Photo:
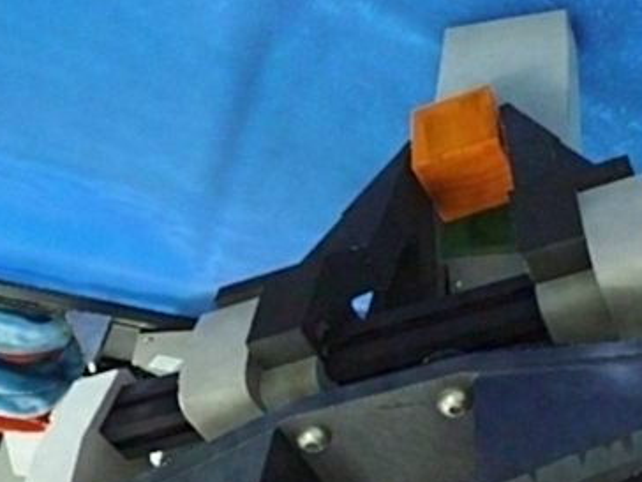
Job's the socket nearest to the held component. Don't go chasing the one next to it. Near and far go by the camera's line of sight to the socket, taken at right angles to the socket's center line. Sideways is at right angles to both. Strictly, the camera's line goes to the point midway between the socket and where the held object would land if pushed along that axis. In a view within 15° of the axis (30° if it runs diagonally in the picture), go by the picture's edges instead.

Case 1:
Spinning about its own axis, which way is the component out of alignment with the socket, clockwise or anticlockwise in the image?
It's out anticlockwise.
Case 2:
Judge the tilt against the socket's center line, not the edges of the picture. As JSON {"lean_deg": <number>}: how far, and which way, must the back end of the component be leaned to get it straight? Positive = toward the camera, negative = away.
{"lean_deg": 10}
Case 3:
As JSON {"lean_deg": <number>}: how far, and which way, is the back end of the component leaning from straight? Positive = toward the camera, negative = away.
{"lean_deg": -10}
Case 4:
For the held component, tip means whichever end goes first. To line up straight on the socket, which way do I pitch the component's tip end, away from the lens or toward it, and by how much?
Away from the lens, 10°
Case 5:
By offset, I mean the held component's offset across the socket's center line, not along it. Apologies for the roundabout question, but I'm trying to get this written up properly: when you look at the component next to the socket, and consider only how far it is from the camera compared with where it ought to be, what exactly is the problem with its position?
It's too far from the camera
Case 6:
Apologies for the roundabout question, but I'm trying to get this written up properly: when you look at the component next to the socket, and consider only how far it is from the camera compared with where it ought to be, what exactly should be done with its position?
Move it closer to the camera
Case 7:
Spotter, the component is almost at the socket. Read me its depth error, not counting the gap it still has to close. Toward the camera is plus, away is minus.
-7.7 mm
